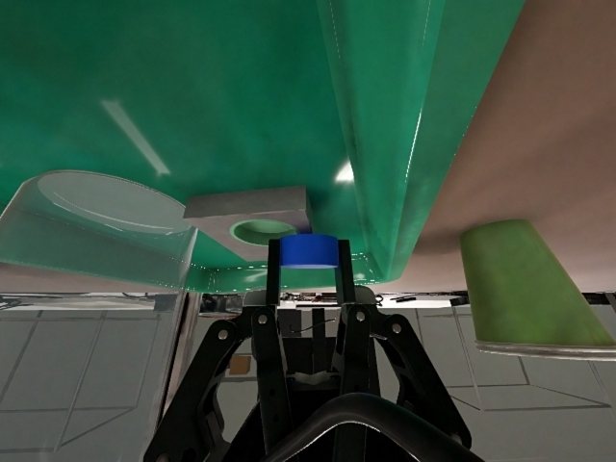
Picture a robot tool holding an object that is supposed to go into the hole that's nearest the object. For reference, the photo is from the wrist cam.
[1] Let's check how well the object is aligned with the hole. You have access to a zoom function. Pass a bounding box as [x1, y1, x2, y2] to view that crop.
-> [160, 80, 440, 360]
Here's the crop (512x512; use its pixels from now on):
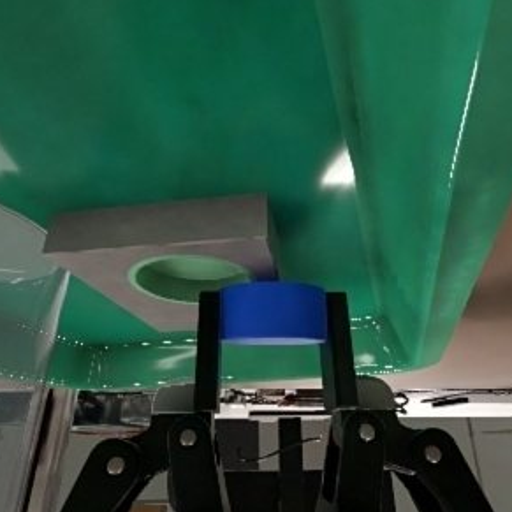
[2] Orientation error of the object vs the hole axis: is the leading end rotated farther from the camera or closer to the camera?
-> closer
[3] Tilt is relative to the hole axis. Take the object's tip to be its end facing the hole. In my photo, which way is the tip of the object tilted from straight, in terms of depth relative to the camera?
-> Toward the camera
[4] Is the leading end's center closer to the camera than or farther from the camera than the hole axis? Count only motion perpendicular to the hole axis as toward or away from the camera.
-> closer
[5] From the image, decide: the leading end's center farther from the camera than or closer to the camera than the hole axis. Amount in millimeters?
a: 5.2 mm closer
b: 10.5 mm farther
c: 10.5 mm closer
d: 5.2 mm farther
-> a
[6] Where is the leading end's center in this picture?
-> (272, 293)
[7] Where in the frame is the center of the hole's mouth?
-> (194, 283)
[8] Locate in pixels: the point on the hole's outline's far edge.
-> (198, 302)
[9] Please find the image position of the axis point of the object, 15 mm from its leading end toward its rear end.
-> (272, 336)
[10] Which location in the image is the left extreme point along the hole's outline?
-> (136, 281)
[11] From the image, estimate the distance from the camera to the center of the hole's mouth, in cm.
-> 14.2 cm
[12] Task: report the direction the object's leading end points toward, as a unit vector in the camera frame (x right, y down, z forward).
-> [0.00, -0.97, 0.23]
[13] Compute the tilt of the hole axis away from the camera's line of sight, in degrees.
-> 68 degrees
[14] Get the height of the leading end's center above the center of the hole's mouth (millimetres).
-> 5.1 mm
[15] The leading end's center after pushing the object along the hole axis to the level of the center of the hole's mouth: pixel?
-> (271, 280)
